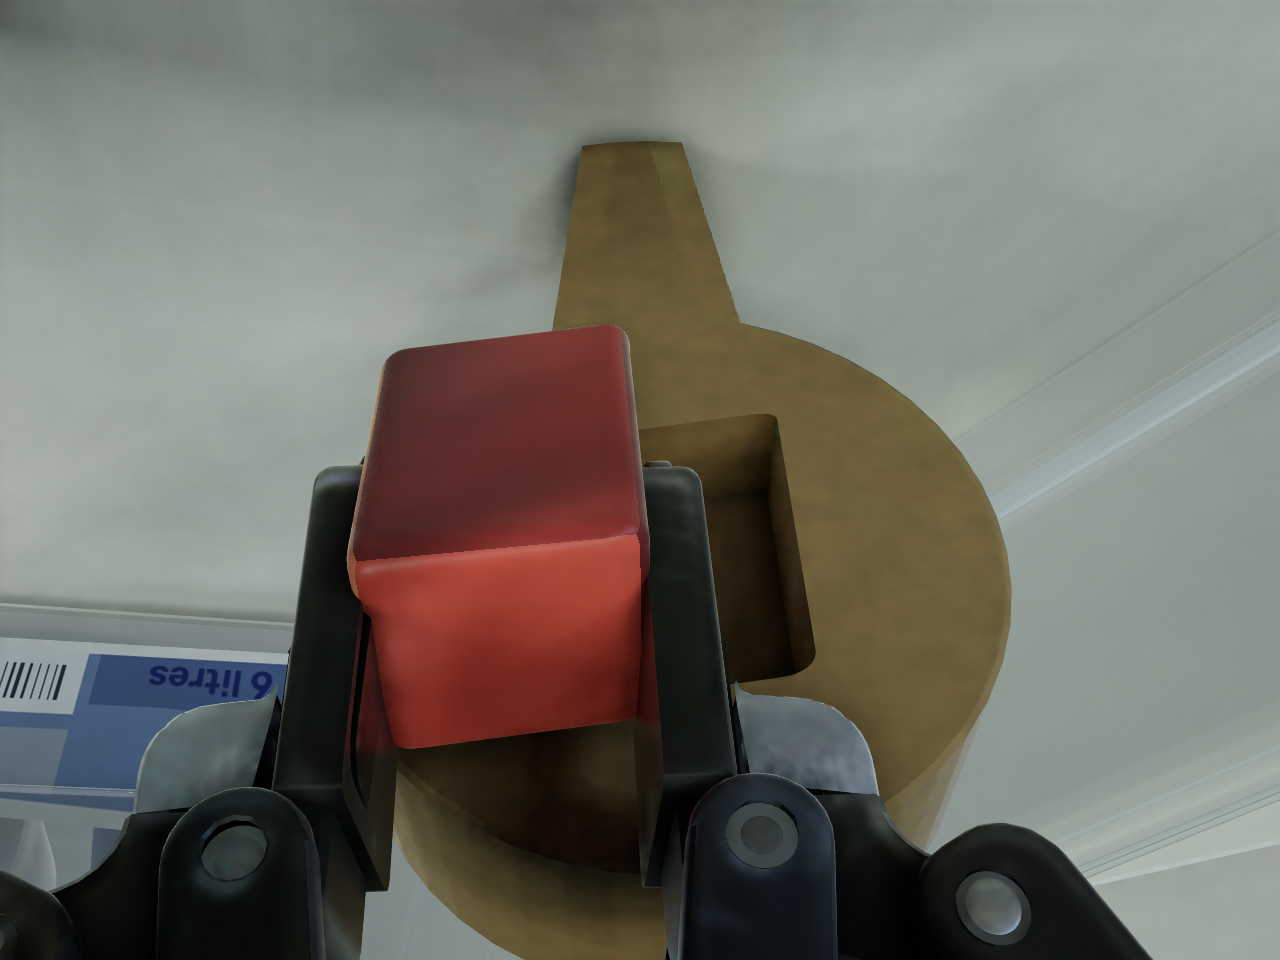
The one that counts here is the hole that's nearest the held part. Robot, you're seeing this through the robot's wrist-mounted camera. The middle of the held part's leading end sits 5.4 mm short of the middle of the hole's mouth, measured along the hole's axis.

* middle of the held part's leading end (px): [522, 622]
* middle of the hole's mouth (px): [664, 545]
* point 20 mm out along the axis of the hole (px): [666, 437]
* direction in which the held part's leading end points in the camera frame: [0.02, 0.78, 0.63]
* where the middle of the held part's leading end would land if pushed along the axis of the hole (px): [526, 648]
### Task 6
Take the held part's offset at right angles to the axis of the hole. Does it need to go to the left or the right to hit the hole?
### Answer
right
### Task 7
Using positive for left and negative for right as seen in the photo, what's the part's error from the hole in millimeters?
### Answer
+17 mm
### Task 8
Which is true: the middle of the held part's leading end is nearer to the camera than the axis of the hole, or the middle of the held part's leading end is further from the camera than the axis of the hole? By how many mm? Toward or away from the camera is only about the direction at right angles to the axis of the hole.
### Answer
nearer, 14 mm
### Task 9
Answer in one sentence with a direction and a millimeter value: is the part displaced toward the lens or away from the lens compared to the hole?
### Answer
It is displaced 14 mm toward the lens.
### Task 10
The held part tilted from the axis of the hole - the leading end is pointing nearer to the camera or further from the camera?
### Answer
nearer
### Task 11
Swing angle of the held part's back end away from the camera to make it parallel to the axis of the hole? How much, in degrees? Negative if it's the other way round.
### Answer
-11
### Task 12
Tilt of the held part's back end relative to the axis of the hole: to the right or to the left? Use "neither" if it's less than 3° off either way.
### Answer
neither
